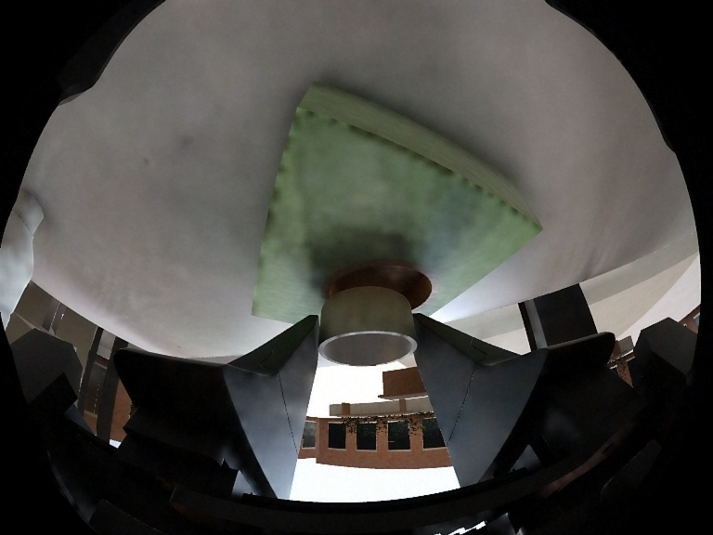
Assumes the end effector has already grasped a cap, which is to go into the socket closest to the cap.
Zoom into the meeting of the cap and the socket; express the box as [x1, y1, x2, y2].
[250, 210, 470, 430]
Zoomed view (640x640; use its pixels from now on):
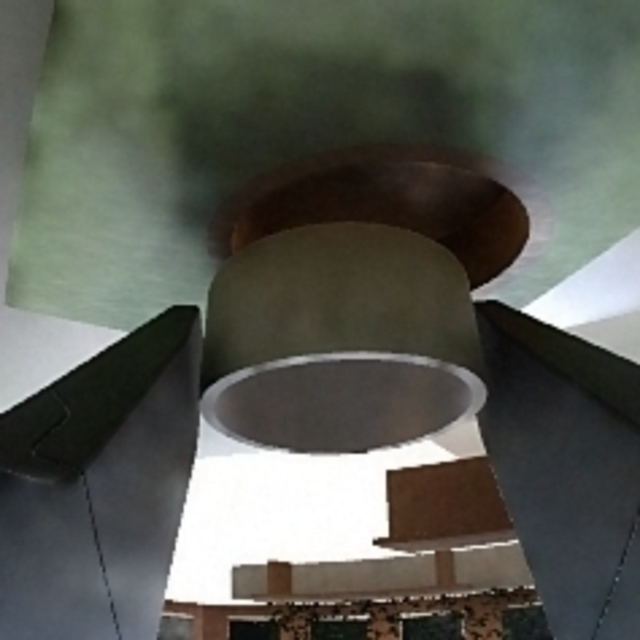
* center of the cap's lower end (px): (339,289)
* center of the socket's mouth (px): (382,251)
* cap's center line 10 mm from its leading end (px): (341,350)
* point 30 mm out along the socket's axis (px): (393,467)
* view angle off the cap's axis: 60.4°
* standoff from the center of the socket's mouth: 1.1 mm
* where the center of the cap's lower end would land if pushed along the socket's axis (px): (338,282)
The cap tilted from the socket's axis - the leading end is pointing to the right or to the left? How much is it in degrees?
1.0° left
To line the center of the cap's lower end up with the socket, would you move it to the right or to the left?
right
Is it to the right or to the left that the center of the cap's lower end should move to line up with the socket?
right
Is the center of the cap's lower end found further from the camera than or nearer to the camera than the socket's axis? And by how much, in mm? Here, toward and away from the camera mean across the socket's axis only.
8.8 mm further
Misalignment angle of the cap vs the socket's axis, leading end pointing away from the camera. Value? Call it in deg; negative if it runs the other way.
3.3
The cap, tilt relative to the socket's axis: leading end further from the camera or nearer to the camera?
further
